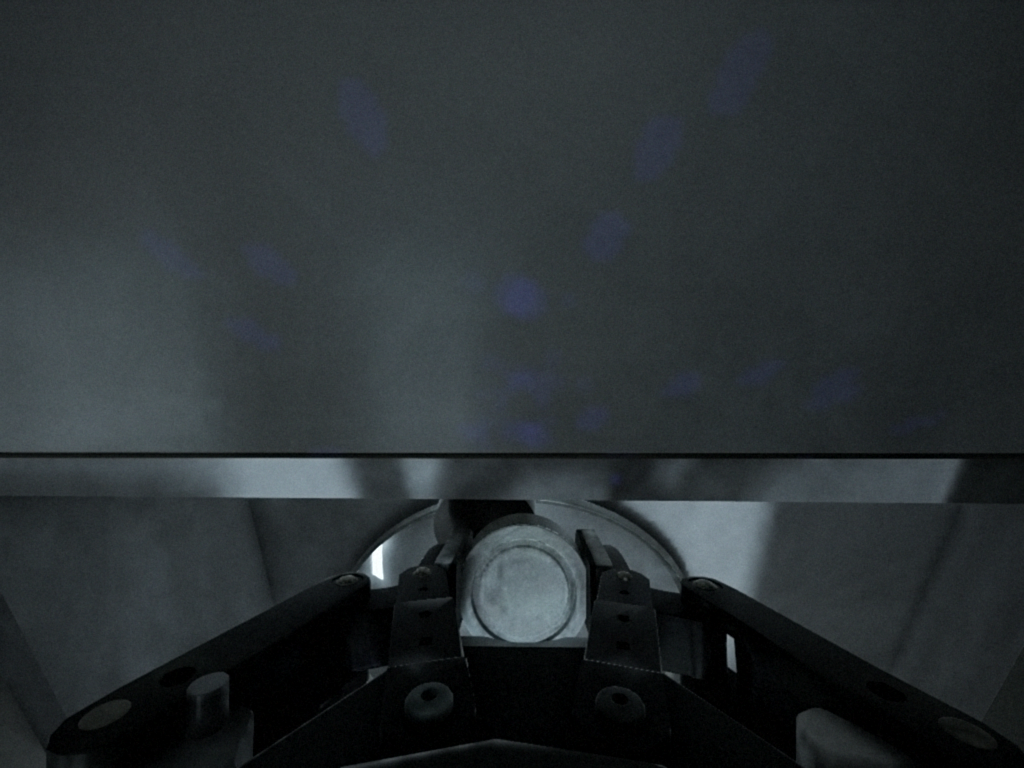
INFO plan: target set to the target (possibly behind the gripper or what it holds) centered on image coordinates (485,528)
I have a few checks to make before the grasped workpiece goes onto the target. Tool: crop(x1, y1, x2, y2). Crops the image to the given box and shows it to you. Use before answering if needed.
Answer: crop(360, 390, 640, 670)
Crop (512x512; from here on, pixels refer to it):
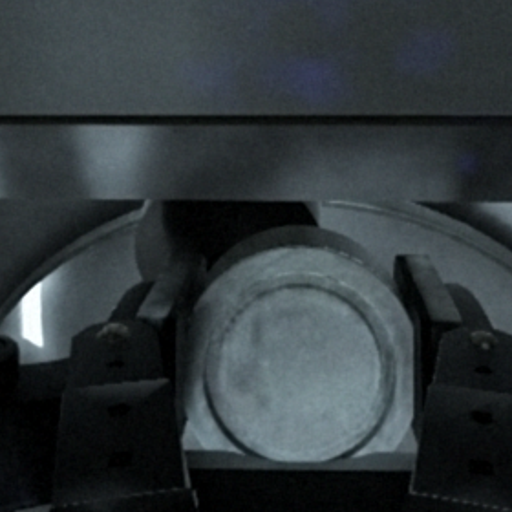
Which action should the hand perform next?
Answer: Swing the grasped workpiece's back end 22 deg away from the camera, pivoting on its leading end. Shift the grasped workpiece 14.1 mm left and 1.6 mm away from the camera. Then slide it straight on.
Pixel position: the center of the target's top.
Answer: (229, 253)
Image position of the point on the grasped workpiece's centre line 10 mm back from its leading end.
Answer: (299, 362)
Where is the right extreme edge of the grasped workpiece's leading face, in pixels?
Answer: (410, 343)
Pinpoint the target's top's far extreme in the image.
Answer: (227, 329)
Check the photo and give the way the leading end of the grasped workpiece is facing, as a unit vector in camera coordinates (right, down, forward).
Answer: [0.01, 0.04, 1.00]
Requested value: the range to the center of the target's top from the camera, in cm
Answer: 17.2 cm
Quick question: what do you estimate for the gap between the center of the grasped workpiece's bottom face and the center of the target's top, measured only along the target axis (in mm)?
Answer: 24.2 mm
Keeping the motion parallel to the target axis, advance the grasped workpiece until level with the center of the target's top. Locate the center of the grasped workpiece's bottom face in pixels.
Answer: (296, 249)
